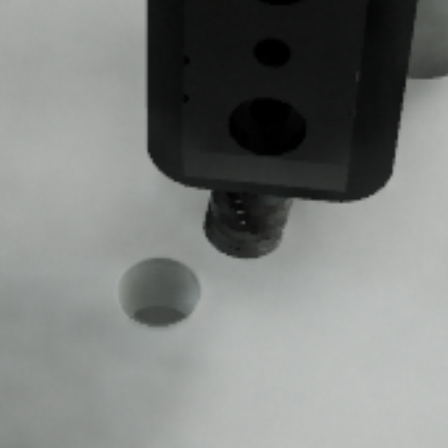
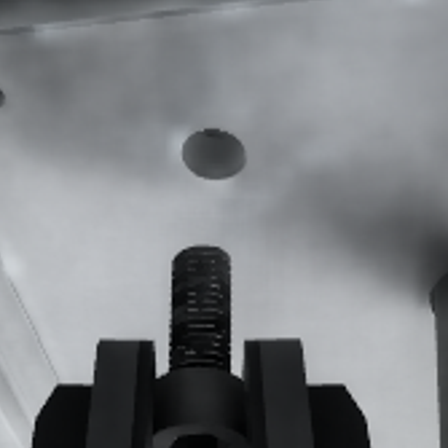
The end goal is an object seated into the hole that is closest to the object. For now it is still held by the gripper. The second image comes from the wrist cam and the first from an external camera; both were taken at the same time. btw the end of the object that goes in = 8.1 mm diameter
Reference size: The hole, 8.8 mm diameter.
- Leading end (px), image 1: (242, 232)
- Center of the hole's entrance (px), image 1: (158, 291)
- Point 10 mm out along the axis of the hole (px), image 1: (158, 234)
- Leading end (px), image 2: (201, 261)
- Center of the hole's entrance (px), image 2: (213, 155)
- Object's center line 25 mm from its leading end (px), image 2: (199, 423)
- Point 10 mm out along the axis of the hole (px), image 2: (205, 205)
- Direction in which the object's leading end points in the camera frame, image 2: [0.04, -0.85, 0.52]
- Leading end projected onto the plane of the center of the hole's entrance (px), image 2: (211, 201)
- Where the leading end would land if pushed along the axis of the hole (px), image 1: (238, 302)
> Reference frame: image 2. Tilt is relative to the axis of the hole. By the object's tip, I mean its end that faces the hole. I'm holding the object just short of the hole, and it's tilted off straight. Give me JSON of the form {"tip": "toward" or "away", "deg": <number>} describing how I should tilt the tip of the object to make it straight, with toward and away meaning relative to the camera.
{"tip": "away", "deg": 6.6}
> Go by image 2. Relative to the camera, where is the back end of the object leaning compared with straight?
Away from the camera
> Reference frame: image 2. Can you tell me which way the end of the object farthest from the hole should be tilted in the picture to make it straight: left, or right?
Left
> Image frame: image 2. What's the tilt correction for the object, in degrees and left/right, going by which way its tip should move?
6.8° right
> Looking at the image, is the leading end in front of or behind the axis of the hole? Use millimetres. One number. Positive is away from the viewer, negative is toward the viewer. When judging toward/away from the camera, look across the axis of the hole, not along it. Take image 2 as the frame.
8.7
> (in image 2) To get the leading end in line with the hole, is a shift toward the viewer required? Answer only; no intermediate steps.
Yes
